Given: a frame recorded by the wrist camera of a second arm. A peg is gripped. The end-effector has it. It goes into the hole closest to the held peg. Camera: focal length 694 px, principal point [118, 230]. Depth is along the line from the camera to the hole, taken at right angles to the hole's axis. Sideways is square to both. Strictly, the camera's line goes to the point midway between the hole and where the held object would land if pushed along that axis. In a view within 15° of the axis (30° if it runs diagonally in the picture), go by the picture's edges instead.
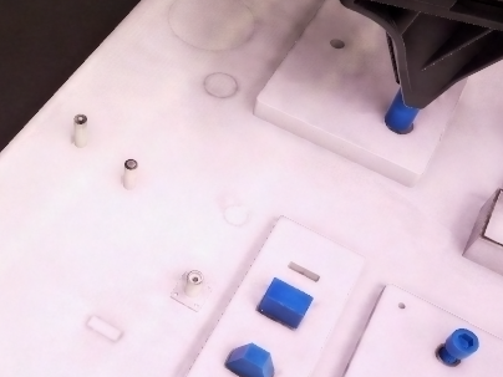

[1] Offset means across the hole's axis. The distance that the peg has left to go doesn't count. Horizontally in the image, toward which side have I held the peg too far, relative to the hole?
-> The left.
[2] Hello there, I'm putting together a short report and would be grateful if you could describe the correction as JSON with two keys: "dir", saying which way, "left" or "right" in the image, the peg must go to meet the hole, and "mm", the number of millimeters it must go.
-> {"dir": "right", "mm": 2}
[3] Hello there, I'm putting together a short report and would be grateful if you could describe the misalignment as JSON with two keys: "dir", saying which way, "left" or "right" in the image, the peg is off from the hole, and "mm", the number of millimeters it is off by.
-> {"dir": "left", "mm": 2}
